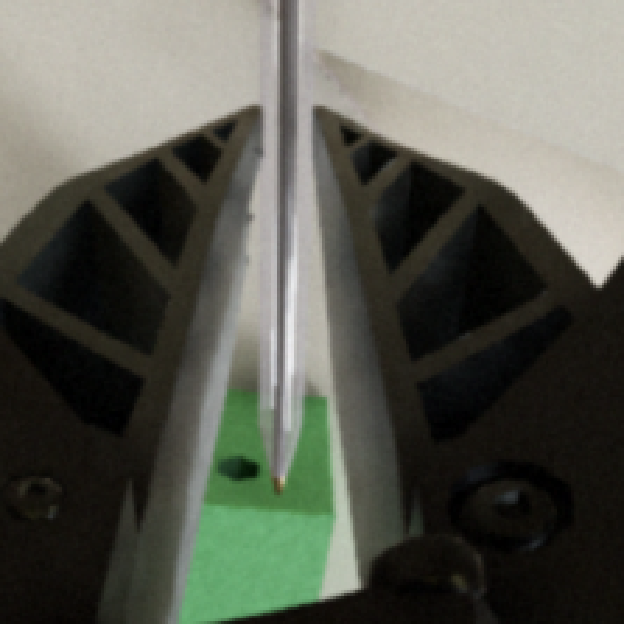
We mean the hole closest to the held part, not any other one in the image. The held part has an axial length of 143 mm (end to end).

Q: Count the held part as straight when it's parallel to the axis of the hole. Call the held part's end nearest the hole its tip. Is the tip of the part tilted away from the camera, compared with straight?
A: Yes
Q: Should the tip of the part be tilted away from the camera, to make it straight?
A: No
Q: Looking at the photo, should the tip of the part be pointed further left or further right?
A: It should be pointed further left.
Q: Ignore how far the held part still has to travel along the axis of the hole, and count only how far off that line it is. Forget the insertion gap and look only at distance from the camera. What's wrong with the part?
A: Too close to the camera.
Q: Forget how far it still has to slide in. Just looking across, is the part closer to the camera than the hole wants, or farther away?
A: closer
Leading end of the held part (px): (278, 494)
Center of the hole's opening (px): (238, 468)
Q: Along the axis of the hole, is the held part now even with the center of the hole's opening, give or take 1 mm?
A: Yes
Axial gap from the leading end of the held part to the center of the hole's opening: 0.1 cm
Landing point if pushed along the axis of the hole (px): (277, 497)
